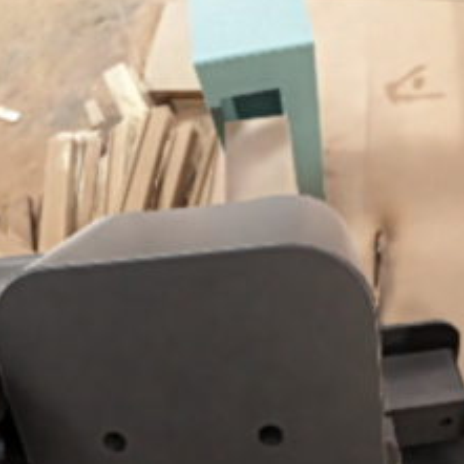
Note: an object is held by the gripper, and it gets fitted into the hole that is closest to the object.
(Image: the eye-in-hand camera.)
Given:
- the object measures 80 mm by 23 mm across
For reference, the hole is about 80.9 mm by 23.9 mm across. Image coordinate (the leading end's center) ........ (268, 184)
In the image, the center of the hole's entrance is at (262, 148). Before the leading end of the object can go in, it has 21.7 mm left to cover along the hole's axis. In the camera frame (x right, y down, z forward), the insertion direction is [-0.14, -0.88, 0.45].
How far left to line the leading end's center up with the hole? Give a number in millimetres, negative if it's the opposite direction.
0

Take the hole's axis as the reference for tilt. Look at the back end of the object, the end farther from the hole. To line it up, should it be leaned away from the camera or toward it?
Away

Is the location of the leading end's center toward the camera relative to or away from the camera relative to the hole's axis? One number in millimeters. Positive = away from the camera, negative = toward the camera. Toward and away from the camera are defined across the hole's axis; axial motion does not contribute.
-5

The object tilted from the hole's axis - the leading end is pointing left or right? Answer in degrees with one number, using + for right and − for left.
4

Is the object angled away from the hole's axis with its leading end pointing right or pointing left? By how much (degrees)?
4° right
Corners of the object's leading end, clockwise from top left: (225, 122), (287, 114), (302, 232), (254, 237)
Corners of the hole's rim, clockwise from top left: (219, 98), (279, 88), (295, 186), (249, 194)
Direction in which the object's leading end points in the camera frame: [-0.06, -0.81, 0.58]
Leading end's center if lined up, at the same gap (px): (268, 190)
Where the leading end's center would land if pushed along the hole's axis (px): (262, 141)
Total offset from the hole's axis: 5 mm
